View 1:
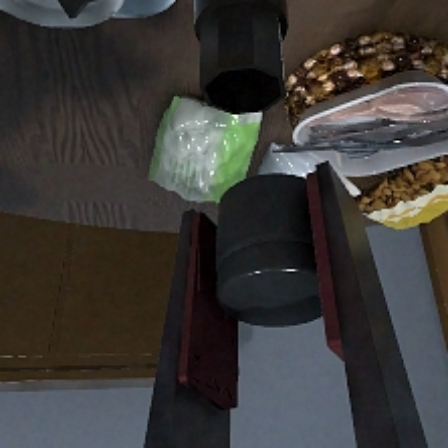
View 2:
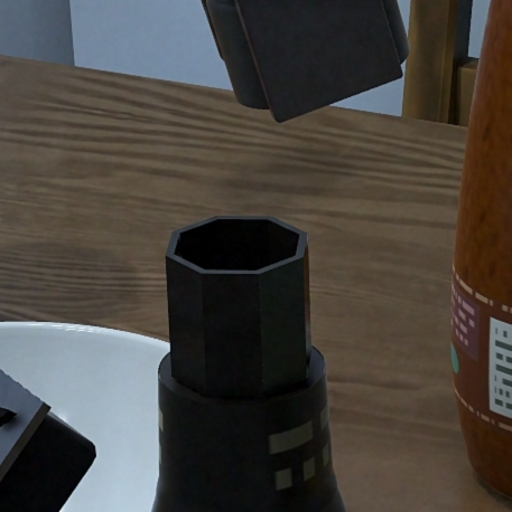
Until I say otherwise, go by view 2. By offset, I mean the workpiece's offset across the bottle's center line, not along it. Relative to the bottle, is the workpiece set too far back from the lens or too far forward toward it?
Too far back from the lens, 3.5 mm.

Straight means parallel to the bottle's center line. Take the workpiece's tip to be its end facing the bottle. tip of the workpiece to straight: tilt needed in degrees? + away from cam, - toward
+2.8°

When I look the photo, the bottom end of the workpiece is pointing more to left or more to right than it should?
right

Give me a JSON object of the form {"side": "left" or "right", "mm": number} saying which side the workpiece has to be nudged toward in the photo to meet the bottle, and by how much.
{"side": "left", "mm": 15.5}

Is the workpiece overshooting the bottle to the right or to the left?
right
